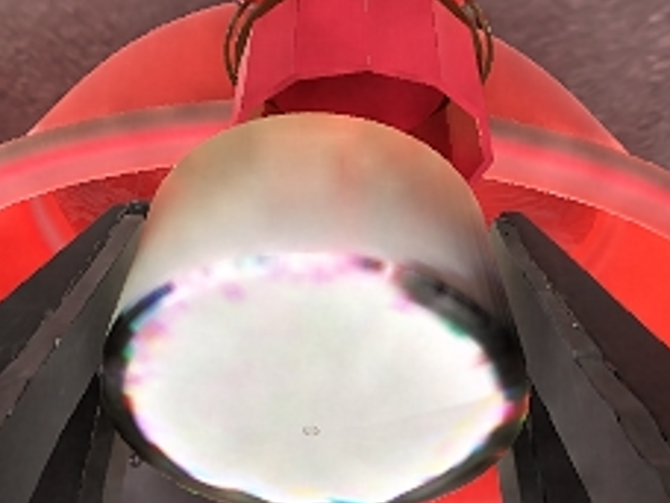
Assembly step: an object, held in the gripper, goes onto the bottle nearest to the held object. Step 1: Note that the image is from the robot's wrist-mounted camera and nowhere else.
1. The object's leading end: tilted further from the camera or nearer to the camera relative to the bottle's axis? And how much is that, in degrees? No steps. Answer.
13 deg further
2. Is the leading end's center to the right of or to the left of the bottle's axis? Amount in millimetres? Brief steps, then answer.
Leading end at (314, 244), bottle at (359, 155)
Gap along the axis ≈ 14.9 mm
Pushed straight on, it lands at (317, 153)
Its miss has a component of 41.7 px to the left
Scale that way ≈ 6.59 px/mm
Offset = 41.7 / 6.59 = 6.3 mm
Final answer: 6.3 mm left
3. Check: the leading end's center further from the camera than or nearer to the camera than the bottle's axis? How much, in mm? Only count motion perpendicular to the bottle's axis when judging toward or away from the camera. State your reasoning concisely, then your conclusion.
Leading end at (314, 244), bottle at (359, 155)
Gap along the axis ≈ 14.9 mm
Pushed straight on, it lands at (317, 153)
Its miss has a component of 1.7 px nearer to the camera
Scale that way ≈ 4.01 px/mm
Offset = 1.7 / 4.01 = 0.4 mm
Final answer: 0.4 mm nearer
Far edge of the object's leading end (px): (317, 353)
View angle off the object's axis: 48 deg
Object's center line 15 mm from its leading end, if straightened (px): (311, 360)
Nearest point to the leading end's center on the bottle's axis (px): (361, 247)
